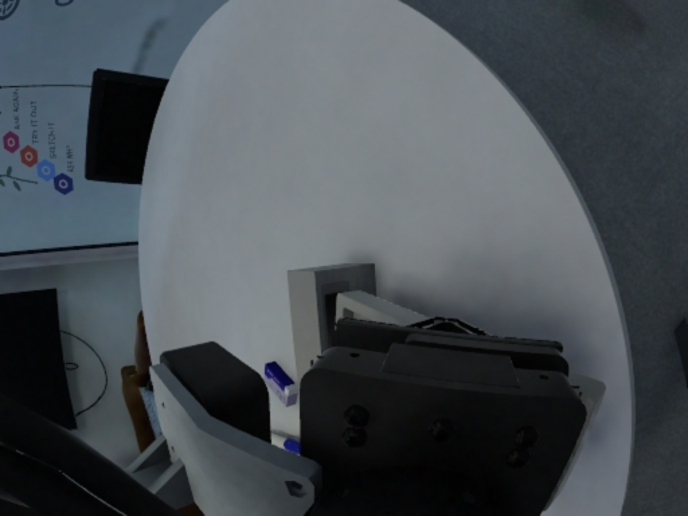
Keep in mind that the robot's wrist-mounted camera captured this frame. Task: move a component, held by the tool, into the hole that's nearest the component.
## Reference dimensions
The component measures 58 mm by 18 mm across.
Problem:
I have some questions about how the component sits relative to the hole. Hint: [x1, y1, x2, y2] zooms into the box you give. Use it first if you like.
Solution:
[280, 126, 670, 516]
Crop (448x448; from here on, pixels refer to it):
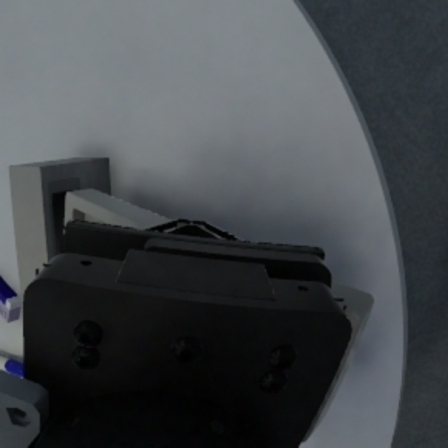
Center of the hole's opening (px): (68, 240)
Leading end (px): (75, 237)
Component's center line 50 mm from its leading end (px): (133, 270)
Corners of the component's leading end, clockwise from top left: (64, 191), (91, 188), (85, 276), (60, 283)
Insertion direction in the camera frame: [-0.66, 0.01, 0.75]
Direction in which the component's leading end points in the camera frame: [-0.56, -0.17, 0.81]
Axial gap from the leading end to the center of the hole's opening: 0.0088 m
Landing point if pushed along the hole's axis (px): (65, 234)
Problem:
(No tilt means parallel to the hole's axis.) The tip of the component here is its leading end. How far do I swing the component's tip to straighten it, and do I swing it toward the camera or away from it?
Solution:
3.3°, toward the camera
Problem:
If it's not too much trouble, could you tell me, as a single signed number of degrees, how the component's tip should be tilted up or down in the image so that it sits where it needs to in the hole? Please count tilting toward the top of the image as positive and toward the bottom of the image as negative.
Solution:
-11.8°
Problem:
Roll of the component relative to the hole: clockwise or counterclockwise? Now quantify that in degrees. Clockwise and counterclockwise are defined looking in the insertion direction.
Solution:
Clockwise, 1.3 degrees
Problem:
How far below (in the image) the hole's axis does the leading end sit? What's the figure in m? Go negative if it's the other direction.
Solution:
-0.0028
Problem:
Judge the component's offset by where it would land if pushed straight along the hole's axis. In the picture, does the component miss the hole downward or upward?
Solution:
It misses upward in the picture.
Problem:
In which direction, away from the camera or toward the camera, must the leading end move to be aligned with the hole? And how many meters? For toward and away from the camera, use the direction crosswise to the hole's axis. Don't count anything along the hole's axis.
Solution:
Away, 0.0031 m
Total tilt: 12.3 degrees
